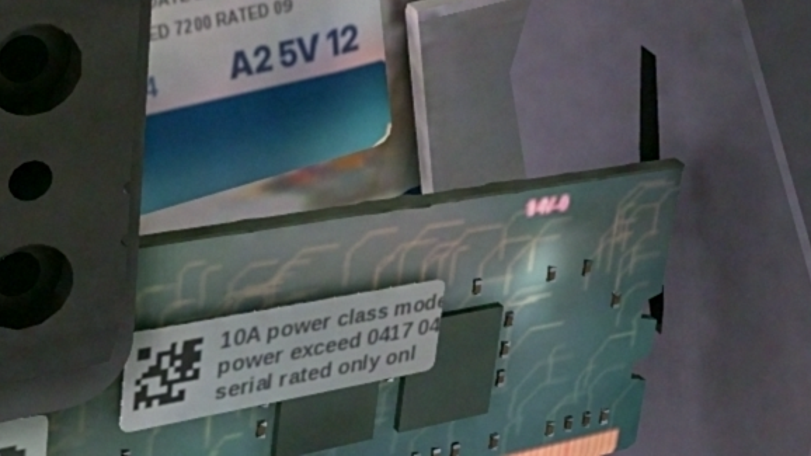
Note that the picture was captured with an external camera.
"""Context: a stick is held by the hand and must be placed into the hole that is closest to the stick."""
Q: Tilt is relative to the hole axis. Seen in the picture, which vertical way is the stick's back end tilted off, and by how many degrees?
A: Up, 6°

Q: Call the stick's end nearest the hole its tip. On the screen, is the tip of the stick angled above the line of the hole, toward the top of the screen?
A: No

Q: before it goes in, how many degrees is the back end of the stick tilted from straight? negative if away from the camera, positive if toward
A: +12°

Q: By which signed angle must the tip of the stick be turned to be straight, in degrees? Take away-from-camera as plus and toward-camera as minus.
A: -12°

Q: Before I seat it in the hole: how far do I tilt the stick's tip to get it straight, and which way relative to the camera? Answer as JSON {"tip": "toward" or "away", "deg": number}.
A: {"tip": "toward", "deg": 12}

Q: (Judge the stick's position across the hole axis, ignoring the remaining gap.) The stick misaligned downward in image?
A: Yes

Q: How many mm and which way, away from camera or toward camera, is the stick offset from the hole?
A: 2.8 mm toward the camera.

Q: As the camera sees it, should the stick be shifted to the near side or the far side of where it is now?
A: the far side

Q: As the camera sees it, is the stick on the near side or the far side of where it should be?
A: the near side
